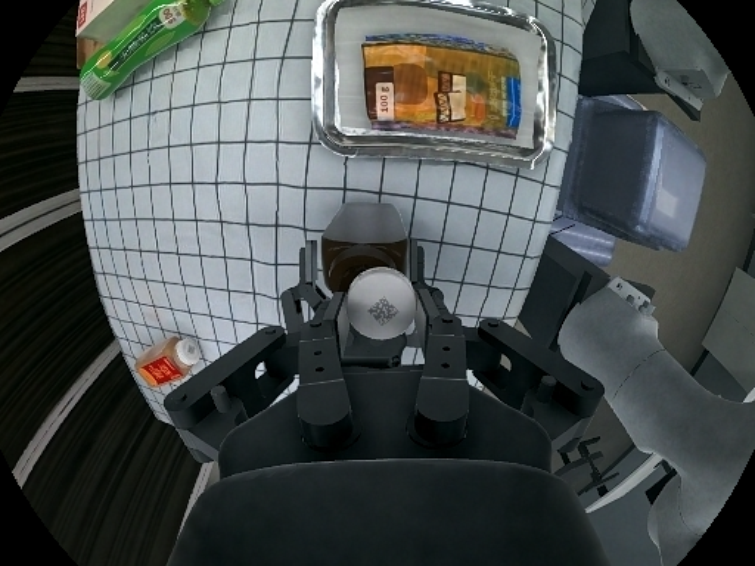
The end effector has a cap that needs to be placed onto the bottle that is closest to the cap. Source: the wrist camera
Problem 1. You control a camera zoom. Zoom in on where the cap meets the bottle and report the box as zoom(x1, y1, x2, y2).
zoom(290, 240, 450, 400)
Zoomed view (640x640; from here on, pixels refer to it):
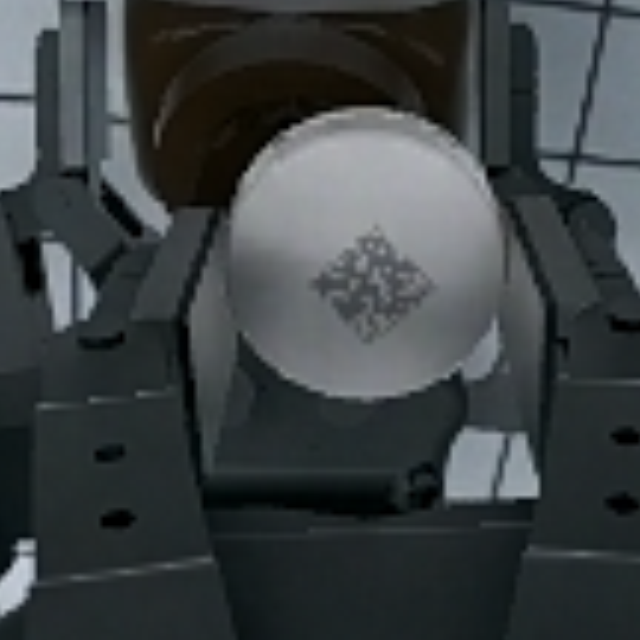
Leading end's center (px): (365, 241)
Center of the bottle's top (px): (292, 211)
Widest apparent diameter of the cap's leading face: 273 px
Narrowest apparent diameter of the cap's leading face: 258 px
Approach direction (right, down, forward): [-0.02, -0.46, 0.89]
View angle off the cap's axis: 18°
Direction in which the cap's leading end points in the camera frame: [0.01, -0.26, 0.97]
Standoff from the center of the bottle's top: 0.0094 m
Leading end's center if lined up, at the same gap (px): (290, 244)
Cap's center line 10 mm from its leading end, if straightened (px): (367, 279)
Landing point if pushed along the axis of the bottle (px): (363, 209)
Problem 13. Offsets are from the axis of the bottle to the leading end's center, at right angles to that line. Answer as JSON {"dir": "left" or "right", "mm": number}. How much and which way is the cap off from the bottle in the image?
{"dir": "right", "mm": 10.5}
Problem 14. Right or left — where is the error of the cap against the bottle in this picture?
Right
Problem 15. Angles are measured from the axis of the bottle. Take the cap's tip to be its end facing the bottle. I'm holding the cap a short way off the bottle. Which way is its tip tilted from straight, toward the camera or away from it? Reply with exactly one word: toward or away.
away
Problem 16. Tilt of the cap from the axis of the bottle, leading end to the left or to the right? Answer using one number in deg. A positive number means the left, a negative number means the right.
-2
